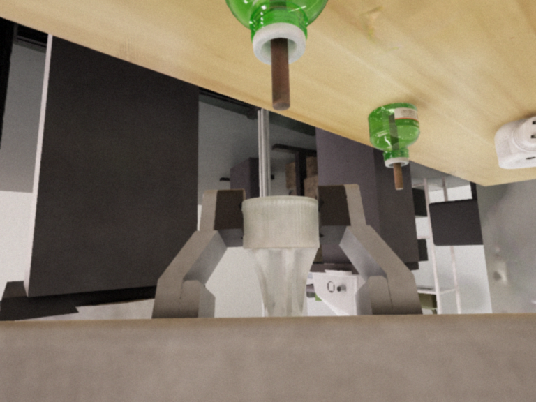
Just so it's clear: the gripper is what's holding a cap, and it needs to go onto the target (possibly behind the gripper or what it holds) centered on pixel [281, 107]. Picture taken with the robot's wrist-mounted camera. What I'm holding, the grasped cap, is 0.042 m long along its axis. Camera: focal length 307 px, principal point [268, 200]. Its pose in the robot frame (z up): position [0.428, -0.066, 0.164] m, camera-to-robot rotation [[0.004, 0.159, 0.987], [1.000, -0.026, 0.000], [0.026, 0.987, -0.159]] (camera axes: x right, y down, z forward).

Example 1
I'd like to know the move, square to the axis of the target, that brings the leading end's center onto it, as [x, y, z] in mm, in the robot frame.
[-2.1, 1.8, 0.0]
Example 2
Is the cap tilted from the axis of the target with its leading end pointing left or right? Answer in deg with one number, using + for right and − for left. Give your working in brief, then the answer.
Leading end at [279, 202]
30 mm back along its center line: [282, 285]
If it were straight, that would be at [282, 285]
The difference has a component of 0.4 px right
At about 2.8 px/mm, that's 0.4 / 2.8 = 0.1 mm
Its tail end leans asin(0.1 / 30) = 0° that way
Final answer: 0
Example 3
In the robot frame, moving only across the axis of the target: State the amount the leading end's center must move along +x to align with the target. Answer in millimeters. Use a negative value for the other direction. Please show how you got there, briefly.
Move right ≈ 1.9 mm, along [-0.05, 1.00, 0.00]
Move to the far side ≈ -2.0 mm, along [1.00, 0.05, 0.00]
x: 1.9 × -0.05 + -2.0 × 1.0 = -2.1 mm
Final answer: -2.1
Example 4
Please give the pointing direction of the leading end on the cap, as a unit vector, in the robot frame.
[0.01, 0.00, -1.00]
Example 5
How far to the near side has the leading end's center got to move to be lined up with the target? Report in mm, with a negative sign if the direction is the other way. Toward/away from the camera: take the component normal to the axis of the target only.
2.0
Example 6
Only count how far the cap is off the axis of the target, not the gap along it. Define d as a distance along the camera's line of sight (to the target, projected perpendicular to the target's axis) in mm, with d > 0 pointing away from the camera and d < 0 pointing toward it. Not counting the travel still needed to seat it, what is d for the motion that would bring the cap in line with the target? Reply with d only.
-2.0
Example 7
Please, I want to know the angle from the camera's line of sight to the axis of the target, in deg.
64 deg
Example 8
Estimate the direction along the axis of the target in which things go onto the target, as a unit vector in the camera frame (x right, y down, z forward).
[-0.03, -0.99, 0.16]
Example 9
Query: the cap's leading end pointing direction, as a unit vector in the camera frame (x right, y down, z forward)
[-0.03, -0.99, 0.17]
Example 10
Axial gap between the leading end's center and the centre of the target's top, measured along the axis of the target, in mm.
36.7 mm
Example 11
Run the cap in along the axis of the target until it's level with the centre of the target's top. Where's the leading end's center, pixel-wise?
[276, 109]
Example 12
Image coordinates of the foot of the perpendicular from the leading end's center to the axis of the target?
[284, 201]
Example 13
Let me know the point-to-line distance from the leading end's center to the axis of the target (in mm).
2.8 mm
